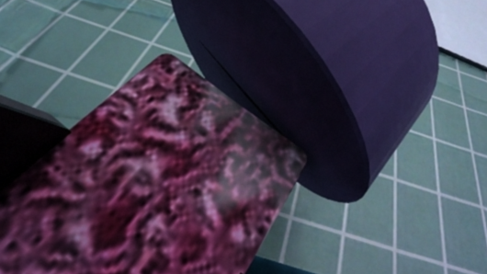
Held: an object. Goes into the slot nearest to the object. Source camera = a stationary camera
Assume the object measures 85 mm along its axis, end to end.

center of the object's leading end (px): [235, 101]
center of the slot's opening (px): [247, 96]
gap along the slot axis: 5.8 mm
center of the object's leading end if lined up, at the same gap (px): [234, 106]
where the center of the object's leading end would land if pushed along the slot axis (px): [250, 90]
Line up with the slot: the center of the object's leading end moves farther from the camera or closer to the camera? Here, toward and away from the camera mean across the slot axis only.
farther
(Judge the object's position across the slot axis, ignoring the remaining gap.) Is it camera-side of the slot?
Yes.
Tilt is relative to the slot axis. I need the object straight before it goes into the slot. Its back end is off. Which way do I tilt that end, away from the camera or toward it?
Away from the camera.
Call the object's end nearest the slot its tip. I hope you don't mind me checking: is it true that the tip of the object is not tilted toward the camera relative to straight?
Yes
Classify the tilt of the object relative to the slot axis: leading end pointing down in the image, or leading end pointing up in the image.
up
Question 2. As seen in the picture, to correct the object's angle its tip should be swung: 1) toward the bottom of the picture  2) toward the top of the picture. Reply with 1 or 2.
1
